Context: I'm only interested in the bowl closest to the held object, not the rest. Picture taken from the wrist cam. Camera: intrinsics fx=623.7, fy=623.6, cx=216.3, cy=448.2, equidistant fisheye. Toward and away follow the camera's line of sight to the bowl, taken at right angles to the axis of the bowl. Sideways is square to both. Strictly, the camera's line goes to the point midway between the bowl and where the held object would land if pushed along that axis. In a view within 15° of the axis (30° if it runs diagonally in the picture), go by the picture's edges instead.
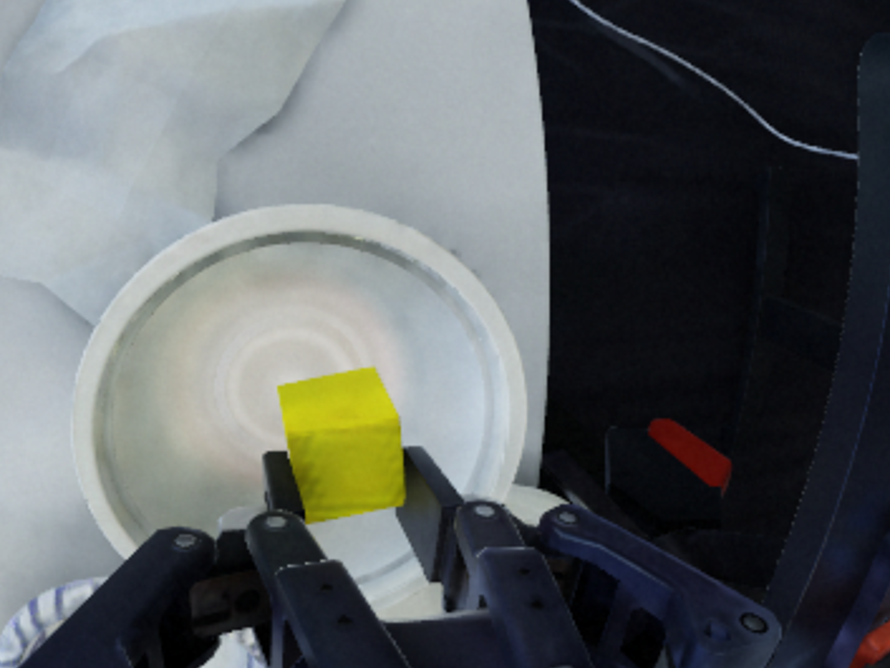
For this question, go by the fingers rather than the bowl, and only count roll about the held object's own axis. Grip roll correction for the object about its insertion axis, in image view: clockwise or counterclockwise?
clockwise
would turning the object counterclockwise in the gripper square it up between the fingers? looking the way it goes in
no
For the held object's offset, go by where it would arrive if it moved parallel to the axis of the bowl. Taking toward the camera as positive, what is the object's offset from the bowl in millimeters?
13.5 mm
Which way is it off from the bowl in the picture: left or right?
Right
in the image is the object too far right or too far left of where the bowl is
too far right
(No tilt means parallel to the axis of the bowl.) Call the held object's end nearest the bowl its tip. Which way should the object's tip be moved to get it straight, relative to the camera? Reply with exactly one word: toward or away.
away
